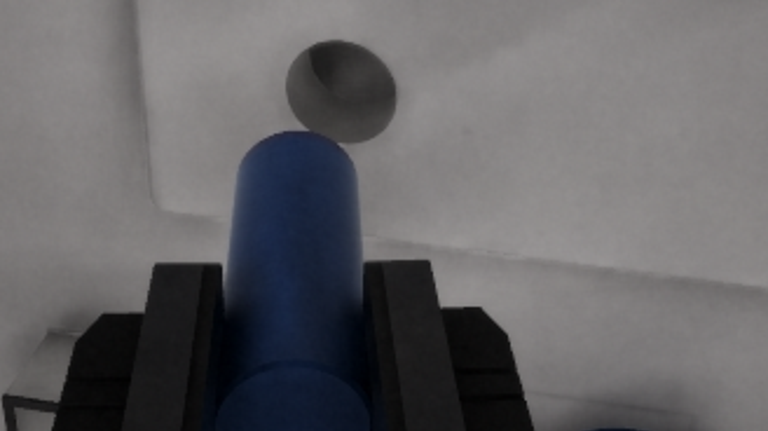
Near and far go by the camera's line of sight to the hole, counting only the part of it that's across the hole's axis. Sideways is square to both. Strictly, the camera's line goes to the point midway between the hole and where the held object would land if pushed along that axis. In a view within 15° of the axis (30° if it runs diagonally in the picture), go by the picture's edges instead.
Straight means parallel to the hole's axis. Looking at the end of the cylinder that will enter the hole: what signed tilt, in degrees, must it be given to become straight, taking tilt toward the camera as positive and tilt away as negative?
8.2°
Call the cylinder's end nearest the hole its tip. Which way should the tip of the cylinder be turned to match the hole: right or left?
Right
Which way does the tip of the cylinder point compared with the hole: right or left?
Left
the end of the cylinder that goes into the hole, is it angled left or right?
left
